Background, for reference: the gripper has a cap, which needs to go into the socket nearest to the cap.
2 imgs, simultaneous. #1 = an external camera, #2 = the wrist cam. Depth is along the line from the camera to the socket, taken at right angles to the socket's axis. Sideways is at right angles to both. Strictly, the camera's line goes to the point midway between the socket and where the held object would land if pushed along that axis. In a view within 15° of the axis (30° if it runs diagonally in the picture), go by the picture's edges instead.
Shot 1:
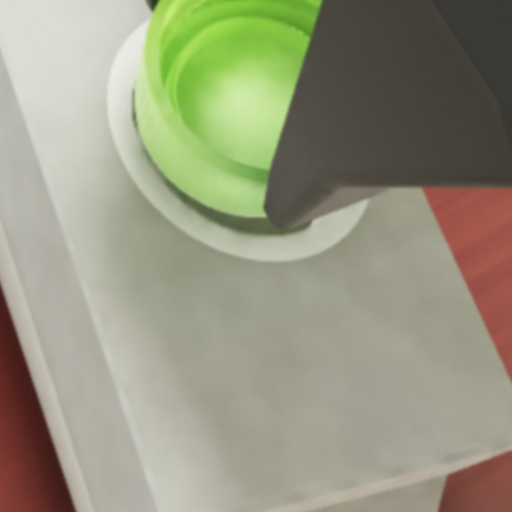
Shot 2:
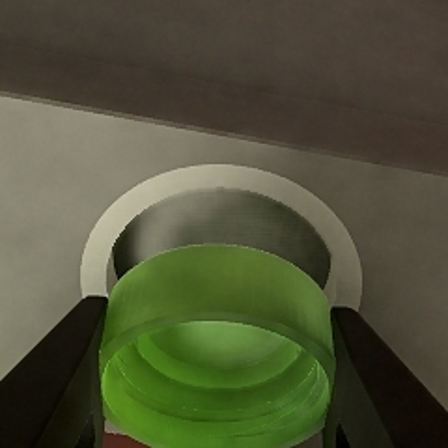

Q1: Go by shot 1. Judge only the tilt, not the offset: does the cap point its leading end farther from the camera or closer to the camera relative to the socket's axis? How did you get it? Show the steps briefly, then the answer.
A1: Leading end at [247, 110]
10 mm back along its center line: [268, 71]
If it were straight, that would be at [286, 65]
The difference has a component of 14.4 px closer to the camera
At about 6.31 px/mm, that's 14.4 / 6.31 = 2.3 mm
Its back end leans asin(2.3 / 10) = 13° that way, so its leading end points farther from the camera
So: farther

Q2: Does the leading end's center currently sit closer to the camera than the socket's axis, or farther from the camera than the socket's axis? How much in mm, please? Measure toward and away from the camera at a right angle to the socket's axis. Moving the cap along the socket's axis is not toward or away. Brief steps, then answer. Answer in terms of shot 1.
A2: Shot 1: leading end at [247, 110], socket at [242, 126]
Shot 2: leading end at [218, 315], socket at [221, 286]
Let g be the gap along the axis, d the offset away from shot 1's camera, and s the offset to the right in shot 1
s ≈ -0.9 mm
In shot 1 it looks 1.9 mm out along the axis: 0.67 g + 0.74 d = 1.9
In shot 2 it looks 3.8 mm out along the axis: 0.54 g - 0.76 d - 0.35 s = 3.8
Solving: g = 4.4 mm, d = -1.4 mm
So: 1.4 mm closer
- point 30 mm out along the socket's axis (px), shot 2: [217, 439]
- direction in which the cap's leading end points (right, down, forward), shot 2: [0.02, -0.62, 0.78]
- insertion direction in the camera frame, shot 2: [0.02, -0.41, 0.91]
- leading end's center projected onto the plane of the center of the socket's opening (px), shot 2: [219, 296]
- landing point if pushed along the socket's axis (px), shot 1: [232, 128]
